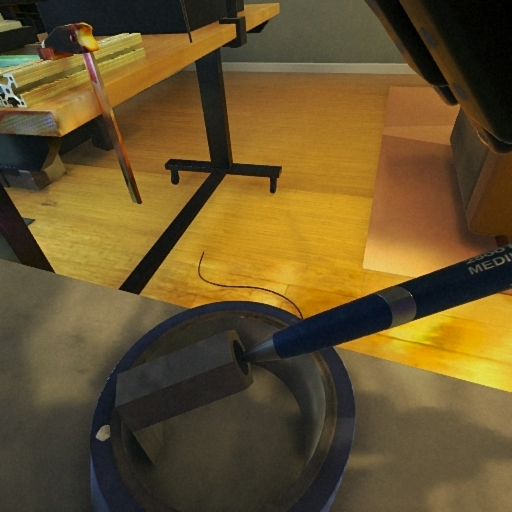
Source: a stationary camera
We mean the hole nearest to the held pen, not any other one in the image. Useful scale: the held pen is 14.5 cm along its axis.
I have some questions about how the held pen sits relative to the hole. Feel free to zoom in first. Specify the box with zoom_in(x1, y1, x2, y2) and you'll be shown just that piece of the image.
zoom_in(210, 220, 380, 390)
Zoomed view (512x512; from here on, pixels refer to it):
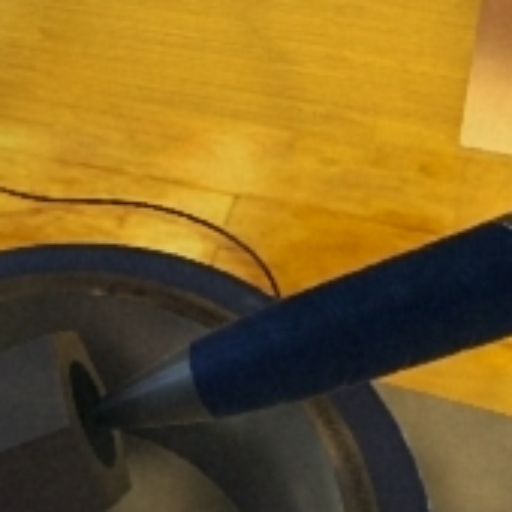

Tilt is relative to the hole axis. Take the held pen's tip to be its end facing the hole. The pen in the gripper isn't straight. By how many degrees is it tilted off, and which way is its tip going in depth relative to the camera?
14.0°, tip away from the camera

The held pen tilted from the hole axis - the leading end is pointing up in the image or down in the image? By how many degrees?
up, 2.0°

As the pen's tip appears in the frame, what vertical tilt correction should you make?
Tip tilted down

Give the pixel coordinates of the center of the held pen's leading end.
(97, 416)

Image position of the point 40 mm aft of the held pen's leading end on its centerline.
(441, 298)

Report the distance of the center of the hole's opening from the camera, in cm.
12.2 cm

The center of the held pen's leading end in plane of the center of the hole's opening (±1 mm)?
yes

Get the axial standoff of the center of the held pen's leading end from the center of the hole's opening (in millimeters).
1 mm

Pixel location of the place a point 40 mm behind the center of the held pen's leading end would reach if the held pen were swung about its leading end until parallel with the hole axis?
(438, 283)

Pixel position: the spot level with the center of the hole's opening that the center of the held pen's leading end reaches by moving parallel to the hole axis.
(90, 419)
